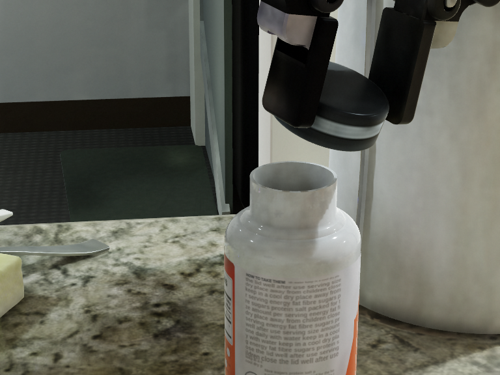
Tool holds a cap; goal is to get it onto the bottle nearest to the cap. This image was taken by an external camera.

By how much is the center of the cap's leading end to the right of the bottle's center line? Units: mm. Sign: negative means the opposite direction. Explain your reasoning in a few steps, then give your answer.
Bottom at (322, 120), bottle at (293, 176)
Gap along the axis ≈ 22.6 mm
Pushed straight on, it lands at (321, 179)
Its miss has a component of 27.8 px right
Scale that way ≈ 2.78 px/mm
Offset = 27.8 / 2.78 = 10.0 mm
=> 10.0

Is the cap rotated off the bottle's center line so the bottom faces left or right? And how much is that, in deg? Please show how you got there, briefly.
Bottom at (322, 120)
10 mm back along its center line: (332, 95)
If it were straight, that would be at (323, 92)
The difference has a component of 9.0 px right
At about 2.88 px/mm, that's 9.0 / 2.88 = 3.1 mm
Its back end leans asin(3.1 / 10) = 18° that way, so its bottom points left
=> 18 degrees left

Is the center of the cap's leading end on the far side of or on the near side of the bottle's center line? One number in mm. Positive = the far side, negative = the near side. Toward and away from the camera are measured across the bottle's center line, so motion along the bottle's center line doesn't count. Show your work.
Bottom at (322, 120), bottle at (293, 176)
Gap along the axis ≈ 22.6 mm
Pushed straight on, it lands at (321, 179)
Its miss has a component of 3.1 px to the near side
Scale that way ≈ 1.0 px/mm
Offset = 3.1 / 1.0 = 3.1 mm
=> -3.1

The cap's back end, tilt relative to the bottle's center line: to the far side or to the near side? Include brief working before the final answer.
Bottom at (322, 120)
10 mm back along its center line: (332, 95)
If it were straight, that would be at (323, 92)
The difference has a component of 1.3 px to the near side
At about 0.85 px/mm, that's 1.3 / 0.85 = 1.5 mm
Its back end leans asin(1.5 / 10) = 9° that way, so its bottom points to the far side
=> near side
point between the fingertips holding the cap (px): (336, 118)
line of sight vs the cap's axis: 64 degrees
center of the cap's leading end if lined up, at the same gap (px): (294, 116)
